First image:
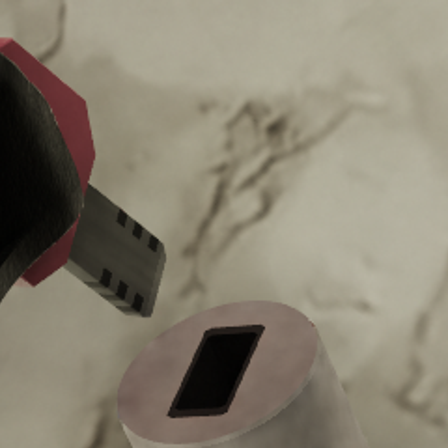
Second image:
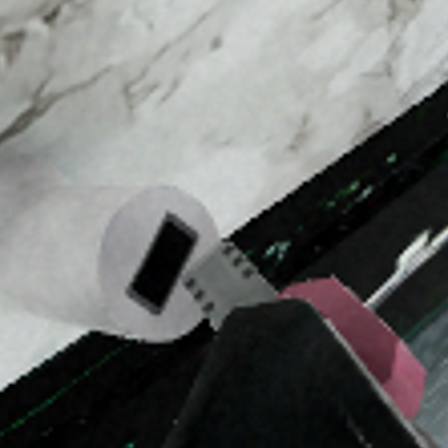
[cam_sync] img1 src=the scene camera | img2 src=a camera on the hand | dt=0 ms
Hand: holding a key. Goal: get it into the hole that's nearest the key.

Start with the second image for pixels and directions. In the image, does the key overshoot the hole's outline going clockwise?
Yes.
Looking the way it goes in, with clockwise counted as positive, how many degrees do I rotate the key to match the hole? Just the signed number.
-8
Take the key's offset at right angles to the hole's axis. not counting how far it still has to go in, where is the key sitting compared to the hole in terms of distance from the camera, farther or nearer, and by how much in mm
nearer, 2.7 mm
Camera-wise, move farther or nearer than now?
Farther
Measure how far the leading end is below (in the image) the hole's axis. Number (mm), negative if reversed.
-1.4
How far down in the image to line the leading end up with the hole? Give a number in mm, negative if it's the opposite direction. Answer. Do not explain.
1.4
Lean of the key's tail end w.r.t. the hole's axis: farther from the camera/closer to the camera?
Closer
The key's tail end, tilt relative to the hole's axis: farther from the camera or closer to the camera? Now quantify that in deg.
14 degrees closer
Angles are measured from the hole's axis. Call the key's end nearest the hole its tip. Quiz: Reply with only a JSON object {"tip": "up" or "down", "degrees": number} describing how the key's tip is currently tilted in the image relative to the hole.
{"tip": "up", "degrees": 23}
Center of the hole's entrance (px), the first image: (216, 370)
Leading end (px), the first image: (155, 287)
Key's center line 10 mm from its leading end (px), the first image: (116, 256)
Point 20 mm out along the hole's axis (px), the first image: (160, 250)
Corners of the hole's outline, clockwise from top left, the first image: (208, 335), (258, 331), (224, 407), (173, 410)
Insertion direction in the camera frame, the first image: [0.35, 0.75, 0.56]
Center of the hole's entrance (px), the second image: (163, 263)
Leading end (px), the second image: (203, 258)
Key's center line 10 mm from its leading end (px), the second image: (226, 286)
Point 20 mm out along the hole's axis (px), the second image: (238, 270)
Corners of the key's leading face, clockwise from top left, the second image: (178, 273), (220, 235), (228, 244), (185, 281)
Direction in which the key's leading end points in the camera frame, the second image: [-0.33, -0.35, 0.88]
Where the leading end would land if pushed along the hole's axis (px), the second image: (151, 254)
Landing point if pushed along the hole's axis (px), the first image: (195, 371)
